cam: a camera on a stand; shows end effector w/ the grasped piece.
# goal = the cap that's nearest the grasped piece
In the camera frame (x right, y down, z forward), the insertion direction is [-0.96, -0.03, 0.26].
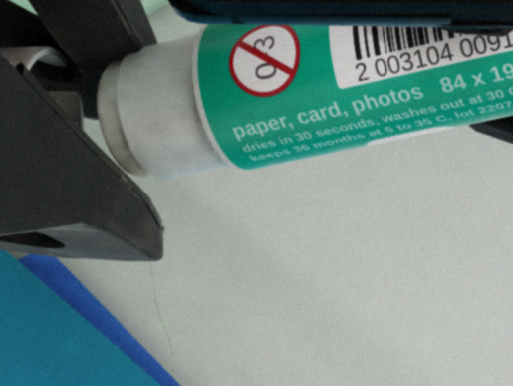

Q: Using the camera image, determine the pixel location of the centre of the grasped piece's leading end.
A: (126, 119)
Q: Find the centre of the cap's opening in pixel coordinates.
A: (51, 121)
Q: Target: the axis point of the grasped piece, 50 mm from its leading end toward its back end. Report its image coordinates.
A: (485, 37)
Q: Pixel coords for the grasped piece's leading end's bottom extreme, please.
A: (137, 178)
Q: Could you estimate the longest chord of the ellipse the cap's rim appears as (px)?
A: 134 px
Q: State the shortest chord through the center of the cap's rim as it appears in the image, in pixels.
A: 61 px
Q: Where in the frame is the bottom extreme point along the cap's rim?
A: (53, 188)
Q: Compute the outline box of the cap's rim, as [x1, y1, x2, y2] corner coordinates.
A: [20, 54, 81, 188]
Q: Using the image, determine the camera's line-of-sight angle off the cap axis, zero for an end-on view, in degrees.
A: 63 deg
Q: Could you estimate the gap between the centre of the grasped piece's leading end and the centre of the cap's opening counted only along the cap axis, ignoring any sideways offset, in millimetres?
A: 10 mm
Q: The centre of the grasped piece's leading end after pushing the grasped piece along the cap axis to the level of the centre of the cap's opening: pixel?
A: (57, 120)
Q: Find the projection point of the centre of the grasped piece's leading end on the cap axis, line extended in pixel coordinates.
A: (121, 121)
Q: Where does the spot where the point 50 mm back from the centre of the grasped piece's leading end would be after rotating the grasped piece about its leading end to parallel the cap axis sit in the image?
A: (502, 119)
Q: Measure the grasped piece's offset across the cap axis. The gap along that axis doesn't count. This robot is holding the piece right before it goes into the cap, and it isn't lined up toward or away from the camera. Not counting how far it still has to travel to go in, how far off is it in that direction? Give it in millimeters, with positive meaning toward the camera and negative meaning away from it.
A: -2 mm
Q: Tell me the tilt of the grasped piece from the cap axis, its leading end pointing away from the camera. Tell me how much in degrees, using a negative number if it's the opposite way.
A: 6
